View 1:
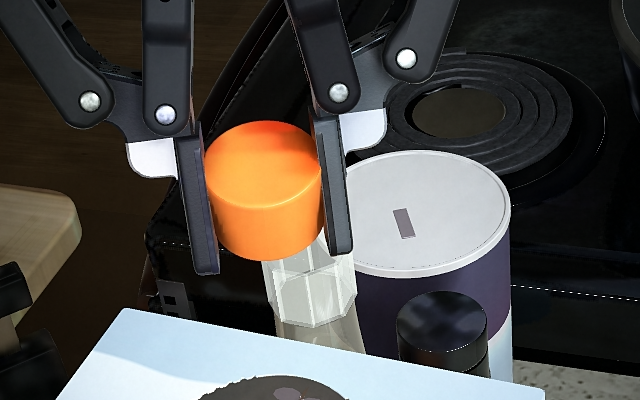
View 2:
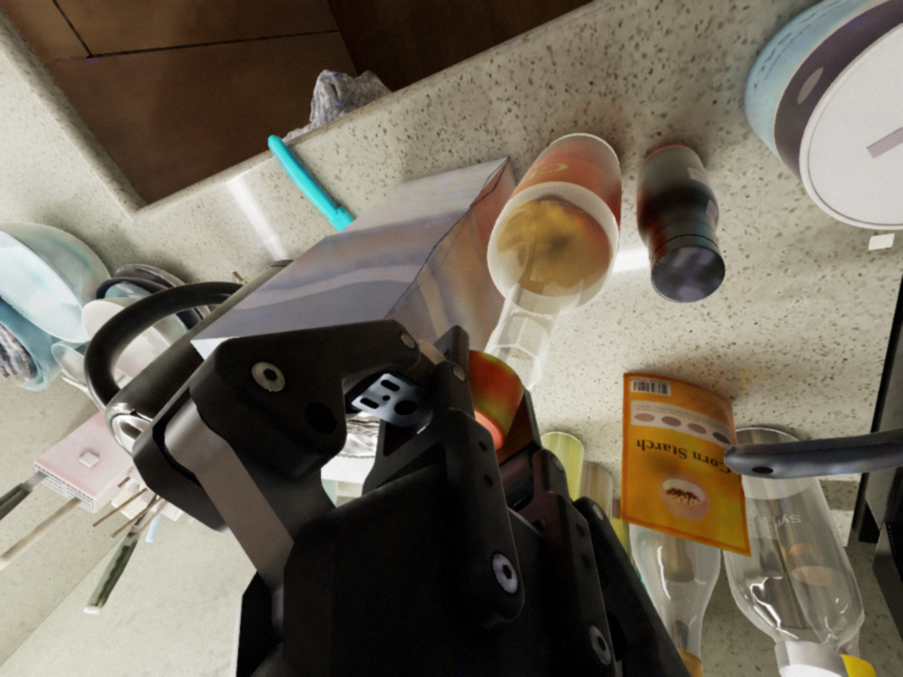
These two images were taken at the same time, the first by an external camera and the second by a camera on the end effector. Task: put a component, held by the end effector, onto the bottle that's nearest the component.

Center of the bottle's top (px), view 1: [305, 247]
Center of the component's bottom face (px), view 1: [269, 218]
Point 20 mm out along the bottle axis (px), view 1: [296, 189]
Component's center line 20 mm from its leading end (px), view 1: [262, 168]
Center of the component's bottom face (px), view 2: [485, 377]
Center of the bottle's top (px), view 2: [511, 367]
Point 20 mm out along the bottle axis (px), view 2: [499, 403]
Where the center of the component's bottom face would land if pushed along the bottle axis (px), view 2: [494, 355]
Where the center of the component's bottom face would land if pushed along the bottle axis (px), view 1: [275, 256]
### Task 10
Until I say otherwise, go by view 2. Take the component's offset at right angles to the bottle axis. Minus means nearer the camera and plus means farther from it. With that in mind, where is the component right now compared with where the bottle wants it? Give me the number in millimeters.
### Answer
-3.1 mm
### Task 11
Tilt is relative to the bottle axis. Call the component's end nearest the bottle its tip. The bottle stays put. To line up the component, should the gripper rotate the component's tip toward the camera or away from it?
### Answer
Rotate the tip 10.9° away from the camera.
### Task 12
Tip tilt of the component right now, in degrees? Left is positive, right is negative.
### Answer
-5.1°
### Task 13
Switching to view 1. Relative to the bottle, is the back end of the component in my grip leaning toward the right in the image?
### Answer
Yes
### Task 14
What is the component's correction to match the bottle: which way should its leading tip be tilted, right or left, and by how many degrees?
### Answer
Right, 1.6 degrees
